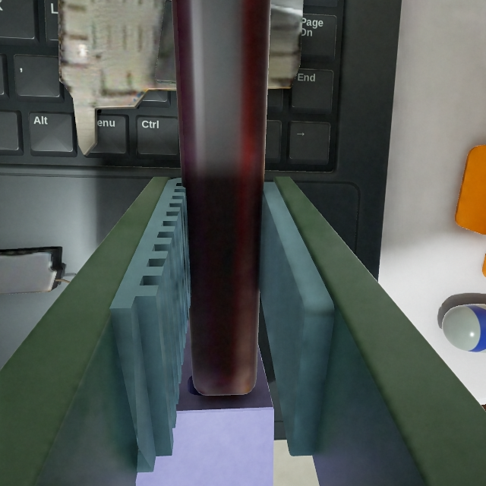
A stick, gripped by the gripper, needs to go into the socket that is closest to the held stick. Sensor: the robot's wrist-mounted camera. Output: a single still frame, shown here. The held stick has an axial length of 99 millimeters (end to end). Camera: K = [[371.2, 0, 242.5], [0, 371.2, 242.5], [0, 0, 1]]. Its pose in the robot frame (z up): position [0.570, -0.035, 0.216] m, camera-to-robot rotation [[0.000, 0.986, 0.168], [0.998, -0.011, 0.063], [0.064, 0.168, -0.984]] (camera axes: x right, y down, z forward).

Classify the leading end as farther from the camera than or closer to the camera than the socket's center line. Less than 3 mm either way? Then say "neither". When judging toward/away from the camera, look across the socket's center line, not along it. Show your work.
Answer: Leading end at [225, 385], socket at [218, 382]
Gap along the axis ≈ 2.0 mm
Pushed straight in, it lands at [225, 392]
Its miss has a component of 10.6 px closer to the camera
Scale that way ≈ 2.06 px/mm
Offset = 10.6 / 2.06 = 5.1 mm
Answer: closer
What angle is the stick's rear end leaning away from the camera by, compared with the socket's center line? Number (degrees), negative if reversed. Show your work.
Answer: If it were straight, the stick would be seen about 59° from end-on
It's seen about 44° from end-on
Its rear end leans 59 - 44 = 15° closer to the camera, so its leading end points farther from the camera
Answer: -15
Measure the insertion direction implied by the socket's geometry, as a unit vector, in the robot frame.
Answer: [1.00, 0.00, 0.00]
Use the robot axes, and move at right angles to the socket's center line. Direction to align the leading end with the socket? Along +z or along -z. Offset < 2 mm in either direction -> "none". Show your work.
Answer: Move right ≈ -1.7 mm, along [0.00, 1.00, 0.00]
Move farther from the camera ≈ 5.1 mm, along [0.00, 0.00, -1.00]
z: -1.7 × 0.0 + 5.1 × -1.0 = -5.1 mm
Answer: -z
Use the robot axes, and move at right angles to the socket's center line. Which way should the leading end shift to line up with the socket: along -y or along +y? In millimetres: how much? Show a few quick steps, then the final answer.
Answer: Move right ≈ -1.7 mm, along [0.00, 1.00, 0.00]
Move farther from the camera ≈ 5.1 mm, along [0.00, 0.00, -1.00]
y: -1.7 × 1.0 + 5.1 × 0.0 = -1.7 mm
Answer: -y, 1.7 mm
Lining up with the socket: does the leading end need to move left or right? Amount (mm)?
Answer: left, 1.7 mm
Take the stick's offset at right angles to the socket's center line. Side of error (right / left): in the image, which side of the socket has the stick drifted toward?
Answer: Right
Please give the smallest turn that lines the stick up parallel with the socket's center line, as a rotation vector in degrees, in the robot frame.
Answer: [0, -15, 0]
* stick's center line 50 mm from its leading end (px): [223, 202]
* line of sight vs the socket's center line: 60 deg
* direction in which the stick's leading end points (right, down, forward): [-0.01, 0.91, 0.41]
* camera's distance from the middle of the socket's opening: 10.9 cm
